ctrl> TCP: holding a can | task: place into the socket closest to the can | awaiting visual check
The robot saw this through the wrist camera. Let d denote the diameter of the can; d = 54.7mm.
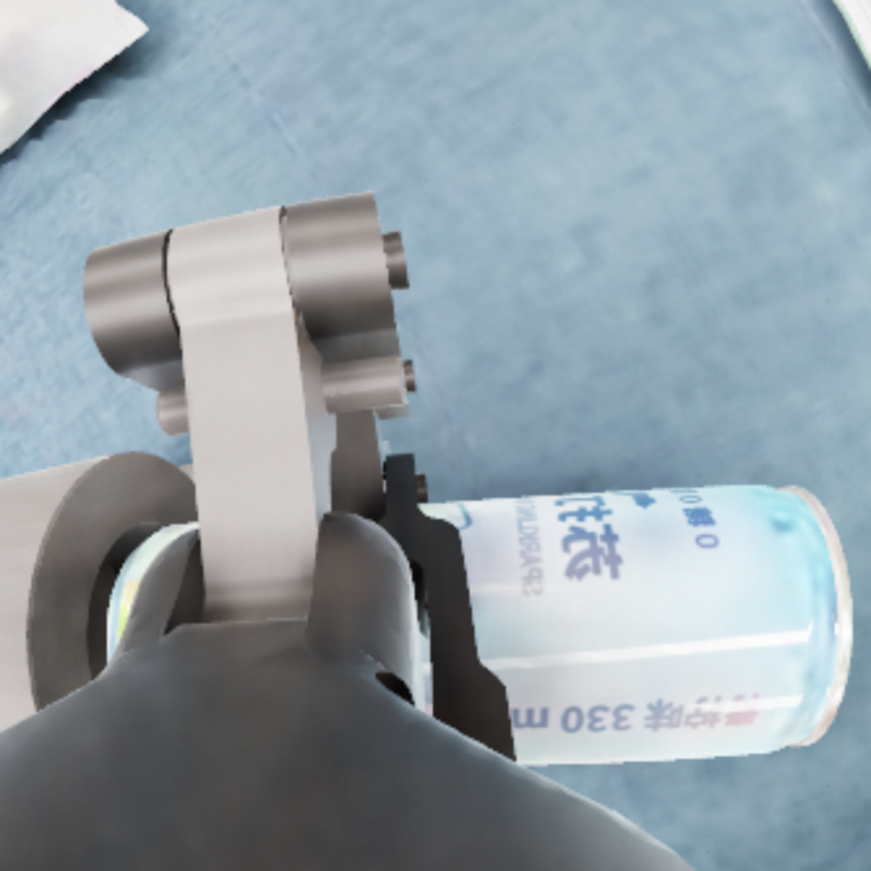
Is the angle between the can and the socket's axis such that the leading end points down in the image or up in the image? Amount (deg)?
up, 1°
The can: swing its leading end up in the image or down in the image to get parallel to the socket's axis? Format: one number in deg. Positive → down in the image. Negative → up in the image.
1
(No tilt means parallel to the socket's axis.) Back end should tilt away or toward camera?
toward
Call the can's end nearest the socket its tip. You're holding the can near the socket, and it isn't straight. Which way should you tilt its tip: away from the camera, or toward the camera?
away
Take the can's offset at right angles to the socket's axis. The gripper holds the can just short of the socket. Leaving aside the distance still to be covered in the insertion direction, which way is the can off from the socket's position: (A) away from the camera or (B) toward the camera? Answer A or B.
B
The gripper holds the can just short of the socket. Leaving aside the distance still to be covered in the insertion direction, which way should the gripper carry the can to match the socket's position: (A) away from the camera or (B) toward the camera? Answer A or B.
A
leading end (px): [159, 639]
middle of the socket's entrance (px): [162, 639]
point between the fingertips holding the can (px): [376, 618]
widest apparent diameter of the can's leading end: 201 px
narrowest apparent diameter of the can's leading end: 99 px
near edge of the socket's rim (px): [86, 640]
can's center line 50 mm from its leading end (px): [363, 636]
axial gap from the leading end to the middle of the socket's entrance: 2.4 mm
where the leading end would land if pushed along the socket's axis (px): [151, 639]
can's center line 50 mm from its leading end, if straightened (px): [358, 633]
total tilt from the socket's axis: 5°
